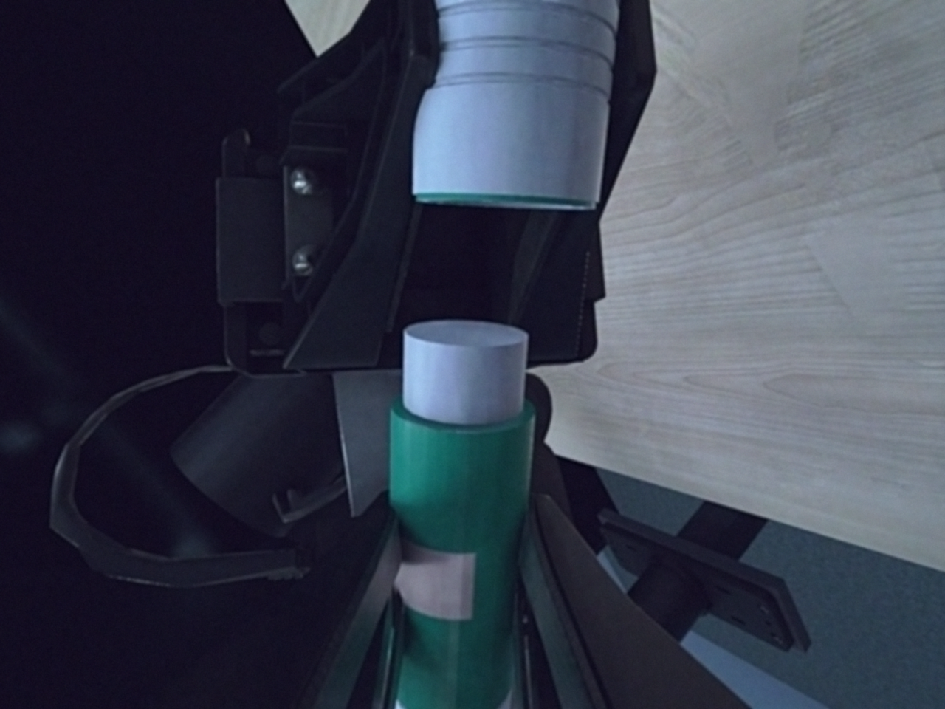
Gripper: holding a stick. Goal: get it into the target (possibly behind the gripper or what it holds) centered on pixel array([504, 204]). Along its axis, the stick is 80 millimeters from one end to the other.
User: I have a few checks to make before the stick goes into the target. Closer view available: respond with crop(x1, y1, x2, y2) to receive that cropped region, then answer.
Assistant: crop(220, 110, 800, 690)
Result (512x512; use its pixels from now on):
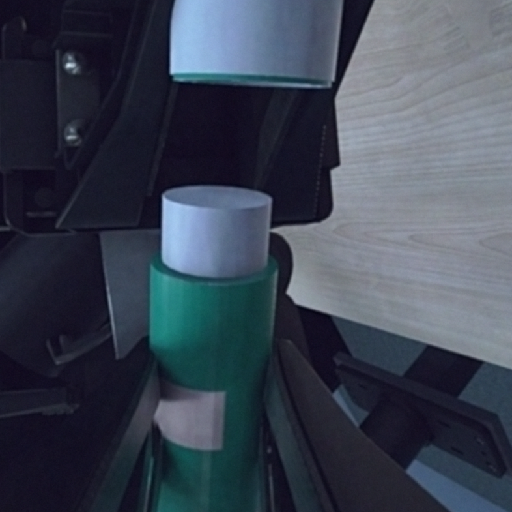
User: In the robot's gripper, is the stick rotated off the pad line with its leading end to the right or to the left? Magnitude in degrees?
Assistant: 1° right
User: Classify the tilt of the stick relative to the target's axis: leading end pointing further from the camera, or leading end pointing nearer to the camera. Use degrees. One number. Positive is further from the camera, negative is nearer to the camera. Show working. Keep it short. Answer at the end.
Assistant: Leading end at [217, 196]
50 mm back along its center line: [206, 430]
If it were straight, that would be at [207, 429]
The difference has a component of 0.5 px nearer to the camera
At about 3.28 px/mm, that's 0.5 / 3.28 = 0.2 mm
Its tail end leans asin(0.2 / 50) = 0° that way
=> 0
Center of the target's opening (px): [251, 83]
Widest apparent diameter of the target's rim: 139 px
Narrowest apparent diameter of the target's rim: 4 px
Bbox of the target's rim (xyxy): [182, 79, 320, 87]
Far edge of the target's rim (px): [249, 85]
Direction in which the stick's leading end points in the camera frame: [0.05, -0.97, -0.24]
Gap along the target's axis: 19.9 mm
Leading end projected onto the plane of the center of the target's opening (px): [222, 83]
